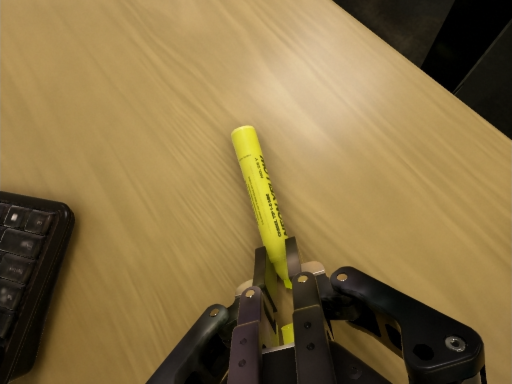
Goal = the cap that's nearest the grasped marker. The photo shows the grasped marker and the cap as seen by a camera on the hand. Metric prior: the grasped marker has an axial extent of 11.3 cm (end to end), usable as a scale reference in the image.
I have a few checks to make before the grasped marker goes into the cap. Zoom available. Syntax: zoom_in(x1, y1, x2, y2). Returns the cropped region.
zoom_in(250, 210, 380, 340)
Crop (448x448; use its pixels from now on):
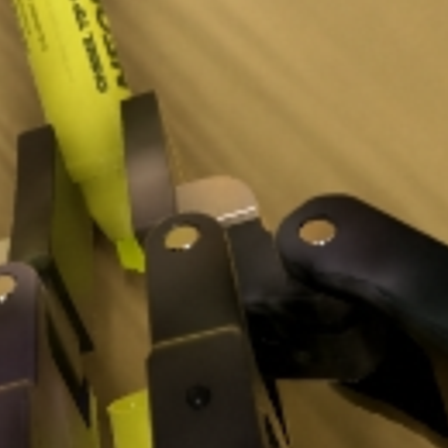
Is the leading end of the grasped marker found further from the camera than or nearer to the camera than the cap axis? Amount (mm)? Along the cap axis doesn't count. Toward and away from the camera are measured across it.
Can't tell exactly from this view: probably between 3.0 mm nearer and 9.0 mm further. I'd look again from closer, or from another side.
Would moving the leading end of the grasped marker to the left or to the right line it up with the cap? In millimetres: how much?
Left, 5.4 mm
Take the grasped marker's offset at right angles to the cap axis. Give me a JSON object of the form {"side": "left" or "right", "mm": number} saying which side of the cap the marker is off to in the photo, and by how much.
{"side": "right", "mm": 5.4}
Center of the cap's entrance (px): [148, 397]
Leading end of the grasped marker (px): [144, 274]
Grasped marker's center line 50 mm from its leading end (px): [65, 15]
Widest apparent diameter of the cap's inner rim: 73 px
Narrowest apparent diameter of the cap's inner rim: 16 px
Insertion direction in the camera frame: [0.26, 0.93, -0.26]
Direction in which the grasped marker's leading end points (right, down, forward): [0.28, 0.94, -0.20]
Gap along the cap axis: 19.9 mm
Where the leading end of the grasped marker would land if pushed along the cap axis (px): [176, 388]
